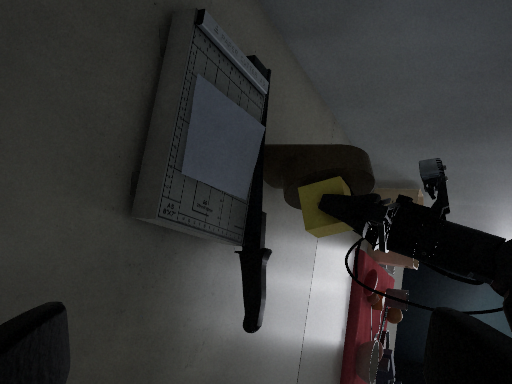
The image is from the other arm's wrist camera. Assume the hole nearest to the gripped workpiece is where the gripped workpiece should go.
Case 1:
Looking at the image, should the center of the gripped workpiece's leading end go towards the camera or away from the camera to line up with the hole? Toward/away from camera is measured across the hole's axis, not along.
away
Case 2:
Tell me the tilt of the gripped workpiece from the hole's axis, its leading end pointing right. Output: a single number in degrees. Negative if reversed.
-1
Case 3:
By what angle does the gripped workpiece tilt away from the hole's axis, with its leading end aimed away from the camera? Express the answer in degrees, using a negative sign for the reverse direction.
-9
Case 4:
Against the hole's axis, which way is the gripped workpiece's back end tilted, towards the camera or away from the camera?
away
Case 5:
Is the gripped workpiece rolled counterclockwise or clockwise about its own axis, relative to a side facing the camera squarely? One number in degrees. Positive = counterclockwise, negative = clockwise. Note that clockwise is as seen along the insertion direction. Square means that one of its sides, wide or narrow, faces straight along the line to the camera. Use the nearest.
11
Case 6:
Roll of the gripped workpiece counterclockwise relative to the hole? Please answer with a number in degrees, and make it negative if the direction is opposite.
0
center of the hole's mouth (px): (329, 191)
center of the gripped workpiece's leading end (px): (324, 187)
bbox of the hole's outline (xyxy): [303, 177, 354, 204]
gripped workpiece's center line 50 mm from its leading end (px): (331, 222)
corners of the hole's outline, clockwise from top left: (303, 188), (344, 177), (354, 194), (315, 204)
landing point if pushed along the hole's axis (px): (323, 184)
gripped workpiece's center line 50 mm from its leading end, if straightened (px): (330, 220)
